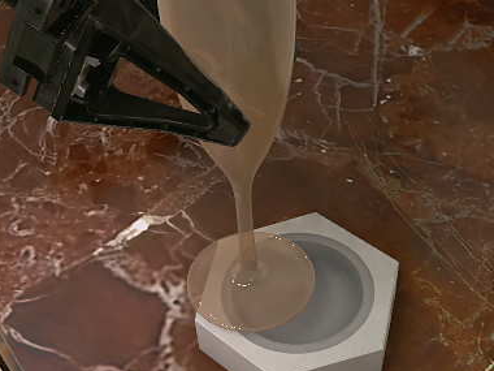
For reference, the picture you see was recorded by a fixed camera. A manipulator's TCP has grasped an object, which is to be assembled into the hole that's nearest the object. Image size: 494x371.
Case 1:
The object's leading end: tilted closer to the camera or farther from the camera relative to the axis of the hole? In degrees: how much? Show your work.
If it were straight, the object would be seen about 37° from end-on
It's seen about 39° from end-on
Its top leans 39 - 37 = 2° farther from the camera, so its leading end points closer to the camera
Answer: 2° closer
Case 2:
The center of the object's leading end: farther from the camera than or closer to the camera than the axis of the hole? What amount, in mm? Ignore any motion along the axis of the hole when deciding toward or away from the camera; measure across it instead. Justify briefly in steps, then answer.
Leading end at (250, 281), hole at (296, 290)
Gap along the axis ≈ 5.5 mm
Pushed straight in, it lands at (250, 287)
Its miss has a component of 5.5 px farther from the camera
Scale that way ≈ 1.48 px/mm
Offset = 5.5 / 1.48 = 3.7 mm
Answer: 3.7 mm farther
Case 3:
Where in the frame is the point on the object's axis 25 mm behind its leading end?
(247, 251)
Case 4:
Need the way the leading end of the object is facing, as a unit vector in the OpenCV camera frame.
[0.19, 0.60, 0.78]
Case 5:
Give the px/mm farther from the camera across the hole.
1.5
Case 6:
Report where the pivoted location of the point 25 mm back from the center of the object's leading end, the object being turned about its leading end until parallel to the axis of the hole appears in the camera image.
(247, 252)
